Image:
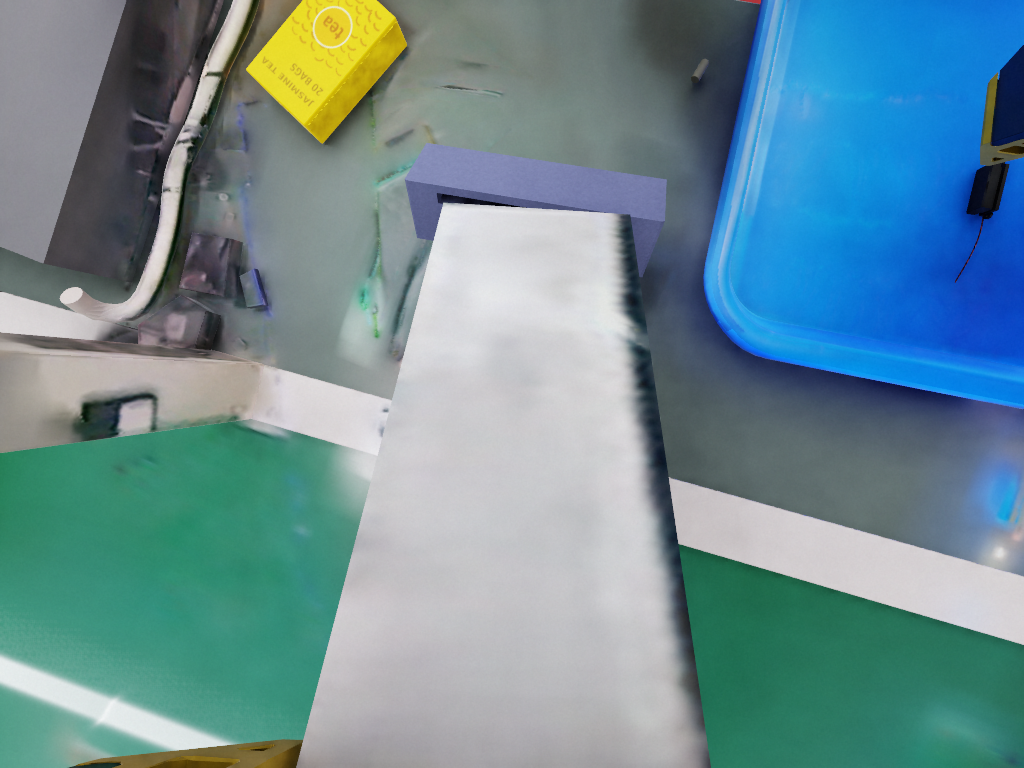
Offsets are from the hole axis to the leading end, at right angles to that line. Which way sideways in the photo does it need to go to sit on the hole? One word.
left
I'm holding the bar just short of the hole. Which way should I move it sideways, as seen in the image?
Left.
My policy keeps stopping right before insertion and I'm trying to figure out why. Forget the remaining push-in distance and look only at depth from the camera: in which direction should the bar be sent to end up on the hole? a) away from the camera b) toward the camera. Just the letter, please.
a
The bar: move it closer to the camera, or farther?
Farther
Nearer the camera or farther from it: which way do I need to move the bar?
Farther from it.
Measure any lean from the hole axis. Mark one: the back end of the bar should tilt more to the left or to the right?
left
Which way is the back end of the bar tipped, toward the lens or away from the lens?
Toward the lens
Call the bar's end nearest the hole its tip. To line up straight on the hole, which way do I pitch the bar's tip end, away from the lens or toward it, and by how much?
Toward the lens, 3°
